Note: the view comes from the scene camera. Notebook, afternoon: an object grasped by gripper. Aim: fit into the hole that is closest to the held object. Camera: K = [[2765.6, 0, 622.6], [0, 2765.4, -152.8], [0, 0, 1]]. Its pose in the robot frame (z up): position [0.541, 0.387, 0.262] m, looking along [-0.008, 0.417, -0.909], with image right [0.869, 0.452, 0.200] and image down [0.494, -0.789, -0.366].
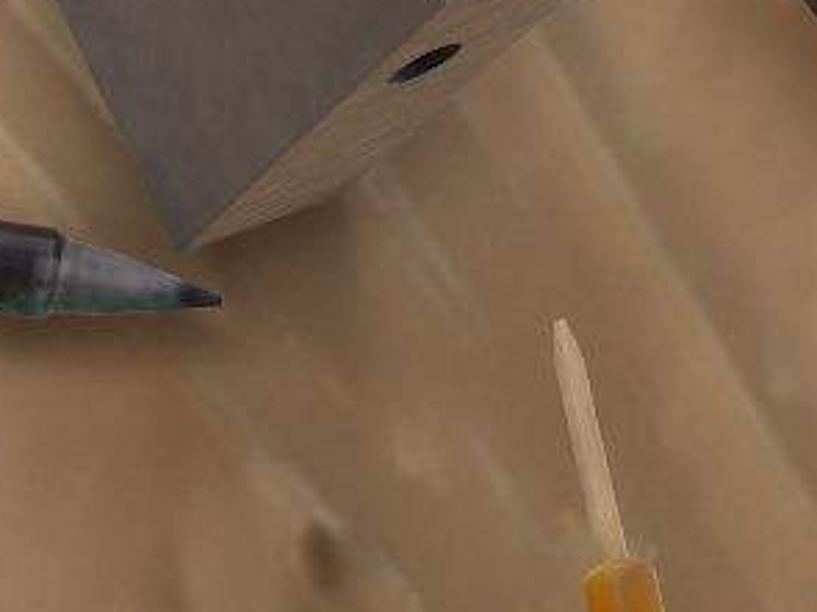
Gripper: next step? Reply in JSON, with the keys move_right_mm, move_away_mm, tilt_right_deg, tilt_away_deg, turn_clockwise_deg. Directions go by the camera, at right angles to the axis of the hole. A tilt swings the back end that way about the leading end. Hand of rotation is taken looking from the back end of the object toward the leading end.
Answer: {"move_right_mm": -0.2, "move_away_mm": 0.3, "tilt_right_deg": 14, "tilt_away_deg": 9, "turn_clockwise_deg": 0}

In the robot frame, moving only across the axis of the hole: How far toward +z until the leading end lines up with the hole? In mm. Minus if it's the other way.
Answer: -0.4

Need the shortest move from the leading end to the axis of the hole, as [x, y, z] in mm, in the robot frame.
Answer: [-0.1, -0.1, -0.4]

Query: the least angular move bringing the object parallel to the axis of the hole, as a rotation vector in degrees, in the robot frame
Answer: [3, 4, 16]

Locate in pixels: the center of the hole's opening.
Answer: (425, 63)

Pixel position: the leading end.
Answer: (560, 321)

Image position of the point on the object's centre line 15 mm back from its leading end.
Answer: (599, 500)

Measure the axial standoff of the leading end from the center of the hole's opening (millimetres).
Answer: 24.5

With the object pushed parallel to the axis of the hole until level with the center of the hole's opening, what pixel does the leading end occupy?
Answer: (427, 61)

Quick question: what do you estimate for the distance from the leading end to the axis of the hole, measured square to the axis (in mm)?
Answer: 0.4

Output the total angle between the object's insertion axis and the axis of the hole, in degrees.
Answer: 17
